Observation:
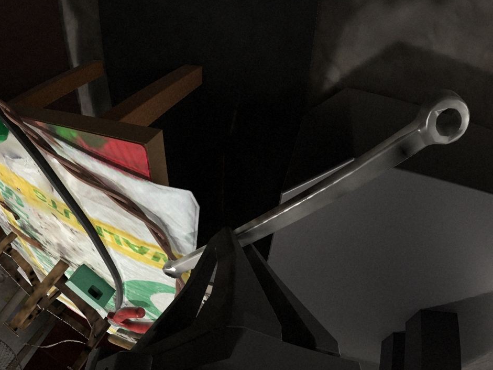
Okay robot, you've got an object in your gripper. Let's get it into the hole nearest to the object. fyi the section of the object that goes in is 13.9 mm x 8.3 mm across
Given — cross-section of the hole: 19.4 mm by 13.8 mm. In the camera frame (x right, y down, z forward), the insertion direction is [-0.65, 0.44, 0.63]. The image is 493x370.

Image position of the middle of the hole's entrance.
x=95, y=292
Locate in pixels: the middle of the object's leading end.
x=168, y=271
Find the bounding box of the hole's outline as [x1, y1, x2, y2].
[86, 284, 103, 301]
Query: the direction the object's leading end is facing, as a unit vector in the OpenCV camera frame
[-0.61, 0.49, 0.62]
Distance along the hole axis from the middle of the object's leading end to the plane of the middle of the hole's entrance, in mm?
Unclear at this size: probably 174 to 214 mm. A closer look would help.
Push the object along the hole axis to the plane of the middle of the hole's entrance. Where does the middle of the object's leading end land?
x=94, y=292
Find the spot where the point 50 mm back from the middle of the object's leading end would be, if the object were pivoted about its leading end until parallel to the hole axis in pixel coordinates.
x=210, y=257
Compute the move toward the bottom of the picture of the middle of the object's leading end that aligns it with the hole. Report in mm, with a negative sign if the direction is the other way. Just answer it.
-0.1
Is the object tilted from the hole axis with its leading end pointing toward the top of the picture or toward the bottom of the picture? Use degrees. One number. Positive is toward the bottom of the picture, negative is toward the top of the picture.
3
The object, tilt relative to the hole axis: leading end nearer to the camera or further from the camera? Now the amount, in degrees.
further, 1°
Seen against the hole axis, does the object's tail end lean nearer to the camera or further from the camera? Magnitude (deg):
nearer, 1°
